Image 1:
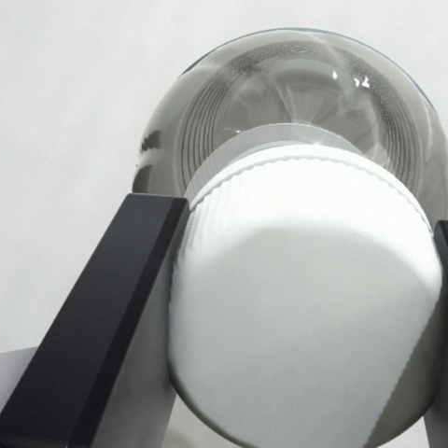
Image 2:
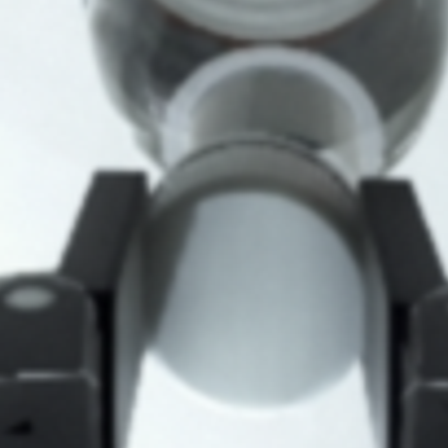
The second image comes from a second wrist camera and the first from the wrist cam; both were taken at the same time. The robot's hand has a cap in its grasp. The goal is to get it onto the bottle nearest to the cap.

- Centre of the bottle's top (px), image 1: [286, 234]
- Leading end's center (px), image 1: [304, 266]
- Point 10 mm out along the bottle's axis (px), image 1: [284, 250]
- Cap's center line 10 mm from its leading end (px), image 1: [304, 316]
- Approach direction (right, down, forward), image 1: [0.07, -0.01, 1.00]
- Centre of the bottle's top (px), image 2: [272, 148]
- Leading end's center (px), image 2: [254, 247]
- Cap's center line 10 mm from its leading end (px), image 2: [252, 281]
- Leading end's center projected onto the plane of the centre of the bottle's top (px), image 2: [254, 152]
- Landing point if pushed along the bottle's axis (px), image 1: [304, 230]

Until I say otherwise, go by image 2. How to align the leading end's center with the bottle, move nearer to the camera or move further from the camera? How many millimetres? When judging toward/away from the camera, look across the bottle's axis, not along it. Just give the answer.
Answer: 1 mm nearer

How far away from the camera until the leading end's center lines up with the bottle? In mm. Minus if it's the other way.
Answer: -1

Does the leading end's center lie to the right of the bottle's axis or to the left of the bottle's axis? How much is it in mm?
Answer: 3 mm left

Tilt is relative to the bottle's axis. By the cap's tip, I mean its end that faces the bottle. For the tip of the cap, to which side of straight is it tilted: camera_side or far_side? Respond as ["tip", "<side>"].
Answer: ["tip", "far_side"]

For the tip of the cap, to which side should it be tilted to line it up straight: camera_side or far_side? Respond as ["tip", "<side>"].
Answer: ["tip", "camera_side"]

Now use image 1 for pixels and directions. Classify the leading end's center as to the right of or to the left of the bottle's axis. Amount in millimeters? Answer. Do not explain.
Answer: 3 mm right

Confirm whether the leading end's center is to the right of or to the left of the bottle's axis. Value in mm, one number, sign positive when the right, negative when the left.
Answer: +3

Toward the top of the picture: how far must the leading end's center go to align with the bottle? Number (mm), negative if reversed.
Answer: -1

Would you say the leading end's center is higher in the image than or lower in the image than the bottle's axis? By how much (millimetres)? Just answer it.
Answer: 1 mm higher
